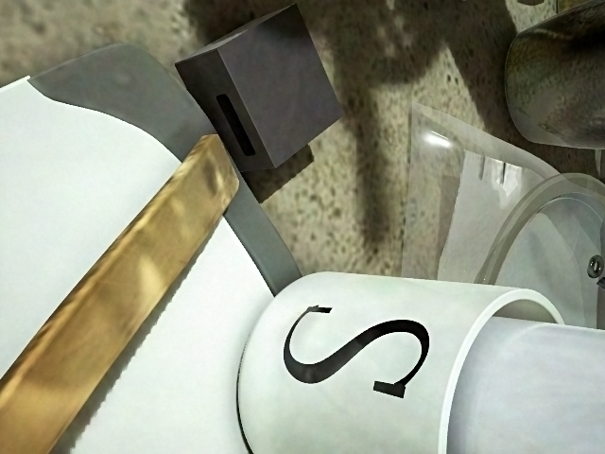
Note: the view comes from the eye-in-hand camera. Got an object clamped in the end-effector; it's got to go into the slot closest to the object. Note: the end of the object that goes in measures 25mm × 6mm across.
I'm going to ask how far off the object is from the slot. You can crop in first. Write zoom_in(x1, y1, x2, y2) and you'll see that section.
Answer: zoom_in(0, 10, 300, 310)
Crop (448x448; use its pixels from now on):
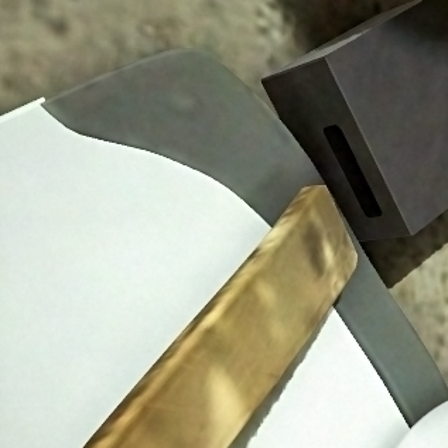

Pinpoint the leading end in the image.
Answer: (334, 222)

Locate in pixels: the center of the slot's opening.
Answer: (352, 172)

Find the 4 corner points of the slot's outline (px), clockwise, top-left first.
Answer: (321, 128), (338, 123), (384, 215), (366, 218)

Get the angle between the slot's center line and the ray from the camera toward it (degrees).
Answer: 55°

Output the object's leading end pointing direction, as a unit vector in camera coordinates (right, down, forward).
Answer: [0.24, -0.54, 0.81]

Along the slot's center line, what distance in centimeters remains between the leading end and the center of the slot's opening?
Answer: 1.15 cm

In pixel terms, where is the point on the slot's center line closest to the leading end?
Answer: (322, 193)

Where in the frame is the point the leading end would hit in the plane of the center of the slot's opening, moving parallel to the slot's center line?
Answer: (364, 201)

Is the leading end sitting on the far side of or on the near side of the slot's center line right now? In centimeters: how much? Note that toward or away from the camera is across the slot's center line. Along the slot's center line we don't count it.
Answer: far side, 0.33 cm

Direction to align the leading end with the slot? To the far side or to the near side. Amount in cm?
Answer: near side, 0.33 cm

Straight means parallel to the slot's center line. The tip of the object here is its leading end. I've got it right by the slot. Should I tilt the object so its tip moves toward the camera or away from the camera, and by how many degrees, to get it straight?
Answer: Tip toward the camera, 24°

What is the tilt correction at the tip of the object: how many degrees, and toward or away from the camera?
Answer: 24° toward the camera

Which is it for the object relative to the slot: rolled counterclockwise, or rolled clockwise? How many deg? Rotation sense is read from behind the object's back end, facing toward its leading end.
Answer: clockwise, 6°

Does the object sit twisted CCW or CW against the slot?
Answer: It sits twisted 6° CW.
